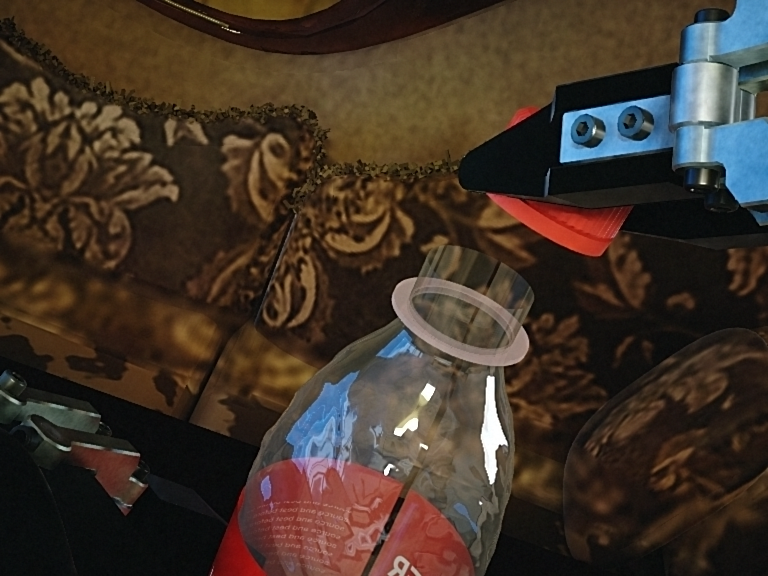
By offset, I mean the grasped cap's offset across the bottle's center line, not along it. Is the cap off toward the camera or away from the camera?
toward the camera

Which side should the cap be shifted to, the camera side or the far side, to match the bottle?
The far side, 4.5 mm.

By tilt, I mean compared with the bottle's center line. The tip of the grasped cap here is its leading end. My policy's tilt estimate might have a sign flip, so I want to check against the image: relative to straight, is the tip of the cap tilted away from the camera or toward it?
The tip is tilted toward the camera.

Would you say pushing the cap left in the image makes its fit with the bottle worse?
No

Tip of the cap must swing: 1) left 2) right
2

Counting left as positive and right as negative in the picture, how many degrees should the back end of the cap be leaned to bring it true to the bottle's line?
7°

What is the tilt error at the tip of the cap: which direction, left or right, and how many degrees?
Left, 7°
